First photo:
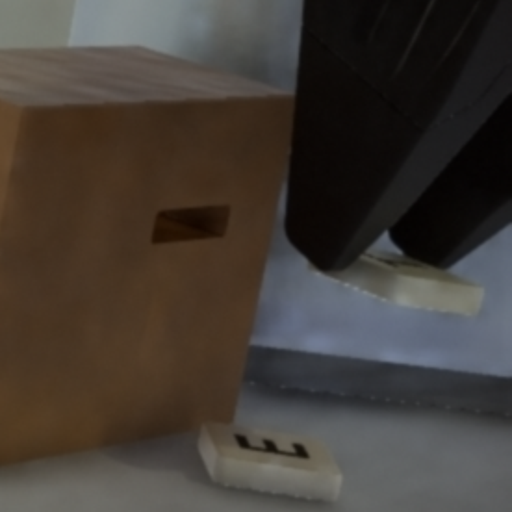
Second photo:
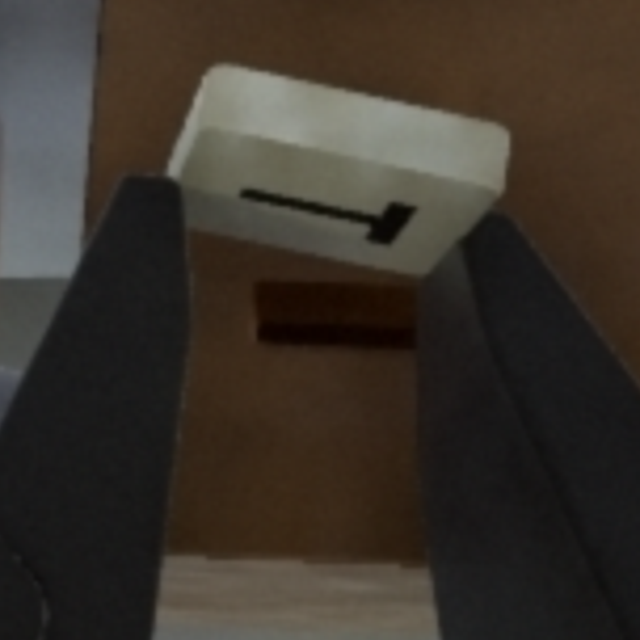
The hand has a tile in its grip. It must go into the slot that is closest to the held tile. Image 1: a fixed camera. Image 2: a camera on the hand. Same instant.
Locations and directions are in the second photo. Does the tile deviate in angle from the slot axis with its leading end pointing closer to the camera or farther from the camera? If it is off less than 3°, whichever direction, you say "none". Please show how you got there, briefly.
Leading end at (299, 222)
10 mm back along its center line: (328, 174)
If it were straight, that would be at (297, 171)
The difference has a component of 2.3 px closer to the camera
At about 14.62 px/mm, that's 2.3 / 14.62 = 0.2 mm
Its rear end leans asin(0.2 / 10) = 1° that way, so its leading end points farther from the camera
Final answer: none
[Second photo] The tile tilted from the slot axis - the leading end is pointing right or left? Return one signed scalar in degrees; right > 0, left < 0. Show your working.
Leading end at (299, 222)
10 mm back along its center line: (328, 174)
If it were straight, that would be at (297, 171)
The difference has a component of 31.7 px right
At about 15.6 px/mm, that's 31.7 / 15.6 = 2.0 mm
Its rear end leans asin(2.0 / 10) = 12° that way, so its leading end points left
Final answer: -12
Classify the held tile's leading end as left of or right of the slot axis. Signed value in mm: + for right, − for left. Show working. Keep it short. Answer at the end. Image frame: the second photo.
Leading end at (299, 222), slot at (376, 316)
Gap along the axis ≈ 24.8 mm
Pushed straight in, it lands at (304, 327)
Its miss has a component of 72.4 px left
Scale that way ≈ 12.77 px/mm
Offset = 72.4 / 12.77 = 5.7 mm
Final answer: -5.7
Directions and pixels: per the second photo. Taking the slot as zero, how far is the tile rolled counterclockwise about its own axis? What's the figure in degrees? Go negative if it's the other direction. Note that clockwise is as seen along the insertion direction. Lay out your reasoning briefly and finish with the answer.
Across its leading end, its midline runs from (161, 193) to (435, 251)
Matched to the slot, that would run from (159, 208) to (436, 236)
So it's rolled about 6° clockwise
Final answer: -6
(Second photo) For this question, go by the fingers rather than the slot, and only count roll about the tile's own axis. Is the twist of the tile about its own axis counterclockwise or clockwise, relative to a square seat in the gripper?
clockwise
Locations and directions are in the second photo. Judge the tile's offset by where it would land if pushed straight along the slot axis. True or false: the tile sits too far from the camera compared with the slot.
False
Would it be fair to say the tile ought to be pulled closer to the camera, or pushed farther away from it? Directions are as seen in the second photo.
pushed
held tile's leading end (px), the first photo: (348, 259)
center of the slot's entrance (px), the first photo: (191, 224)
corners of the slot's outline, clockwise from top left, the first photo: (157, 210), (231, 204), (225, 236), (150, 244)
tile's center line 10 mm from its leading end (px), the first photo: (396, 278)
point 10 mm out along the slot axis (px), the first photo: (245, 242)
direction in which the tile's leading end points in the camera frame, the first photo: [-0.61, -0.27, 0.74]
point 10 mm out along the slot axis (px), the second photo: (378, 276)
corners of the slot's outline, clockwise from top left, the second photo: (251, 279), (504, 288), (503, 353), (248, 343)
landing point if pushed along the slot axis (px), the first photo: (214, 214)
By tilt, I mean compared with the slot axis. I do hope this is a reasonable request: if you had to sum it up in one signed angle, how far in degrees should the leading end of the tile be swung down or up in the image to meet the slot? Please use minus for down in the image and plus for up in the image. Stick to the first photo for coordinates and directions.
-2°
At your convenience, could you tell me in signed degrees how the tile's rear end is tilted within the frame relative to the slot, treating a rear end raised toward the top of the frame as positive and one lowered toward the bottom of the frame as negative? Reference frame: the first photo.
-2°
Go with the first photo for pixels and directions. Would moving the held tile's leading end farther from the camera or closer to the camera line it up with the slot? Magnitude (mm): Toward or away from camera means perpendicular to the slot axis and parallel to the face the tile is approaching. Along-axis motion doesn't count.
5.2 mm closer
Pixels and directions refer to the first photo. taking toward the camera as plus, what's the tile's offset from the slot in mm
-5.2 mm
